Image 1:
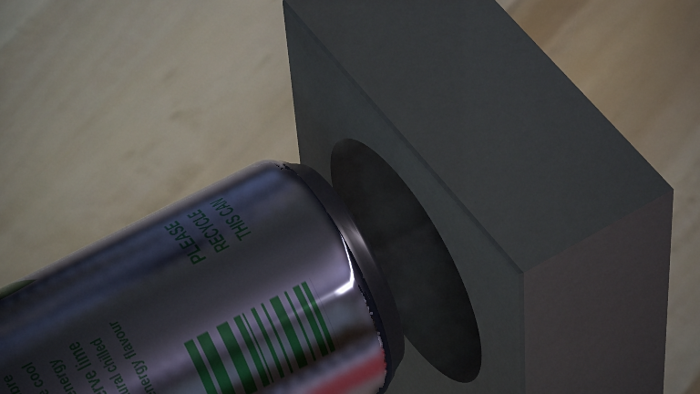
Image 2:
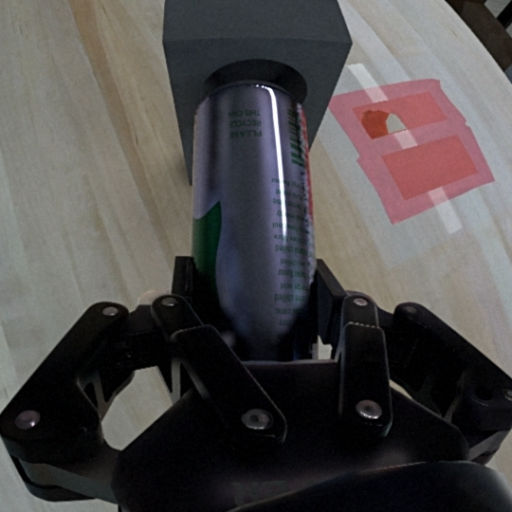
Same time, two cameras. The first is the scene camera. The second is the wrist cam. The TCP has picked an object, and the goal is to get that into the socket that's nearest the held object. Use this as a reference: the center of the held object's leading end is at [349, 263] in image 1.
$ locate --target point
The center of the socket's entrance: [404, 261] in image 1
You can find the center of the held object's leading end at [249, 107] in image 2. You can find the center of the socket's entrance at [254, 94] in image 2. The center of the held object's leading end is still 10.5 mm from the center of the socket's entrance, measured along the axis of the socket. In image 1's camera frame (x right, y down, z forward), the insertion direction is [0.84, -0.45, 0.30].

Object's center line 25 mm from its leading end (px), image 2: [250, 150]
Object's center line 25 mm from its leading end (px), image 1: [238, 319]
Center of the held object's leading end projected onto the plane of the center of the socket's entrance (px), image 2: [247, 90]
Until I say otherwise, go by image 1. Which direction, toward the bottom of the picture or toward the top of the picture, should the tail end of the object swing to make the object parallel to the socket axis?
Down
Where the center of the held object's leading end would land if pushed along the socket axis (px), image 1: [393, 239]
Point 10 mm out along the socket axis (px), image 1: [362, 284]
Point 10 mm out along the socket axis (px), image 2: [255, 110]
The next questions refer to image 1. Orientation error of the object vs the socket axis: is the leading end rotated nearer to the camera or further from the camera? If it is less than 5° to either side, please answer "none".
none
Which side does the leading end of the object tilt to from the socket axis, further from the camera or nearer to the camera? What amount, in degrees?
Nearer, 2°
